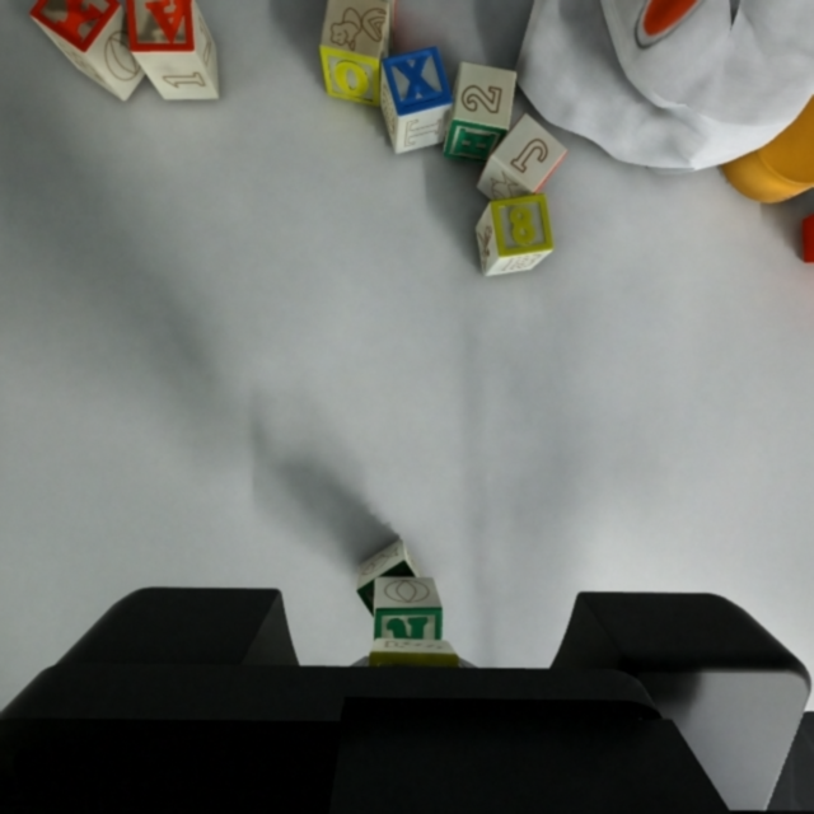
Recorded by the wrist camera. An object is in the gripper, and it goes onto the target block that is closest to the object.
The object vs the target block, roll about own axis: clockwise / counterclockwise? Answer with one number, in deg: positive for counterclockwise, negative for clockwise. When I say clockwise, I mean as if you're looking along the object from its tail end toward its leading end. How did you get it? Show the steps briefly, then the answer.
Across its leading end, its midline runs from [372, 682] to [449, 684]
Matched to the target block, that would run from [372, 683] to [449, 684]
So it's rolled about 1° clockwise
Answer: -1
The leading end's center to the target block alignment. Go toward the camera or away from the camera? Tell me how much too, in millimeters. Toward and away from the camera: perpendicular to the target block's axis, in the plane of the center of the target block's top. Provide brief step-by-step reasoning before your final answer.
Leading end at [411, 683], target block at [408, 642]
Gap along the axis ≈ 18.7 mm
Pushed straight on, it lands at [407, 651]
Its miss has a component of 9.2 px away from the camera
Scale that way ≈ 2.26 px/mm
Offset = 9.2 / 2.26 = 4.1 mm
Answer: toward, 4.1 mm
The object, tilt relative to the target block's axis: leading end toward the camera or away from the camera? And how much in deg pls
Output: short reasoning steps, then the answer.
If it were straight, the object would be seen about 37° from end-on
It's seen about 12° from end-on
Its tail end leans 37 - 12 = 25° toward the camera, so its leading end points away from the camera
Answer: away, 25°
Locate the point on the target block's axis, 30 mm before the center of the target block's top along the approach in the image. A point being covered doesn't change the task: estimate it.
[414, 695]
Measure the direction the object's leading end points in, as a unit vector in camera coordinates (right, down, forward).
[-0.01, 0.40, 0.91]
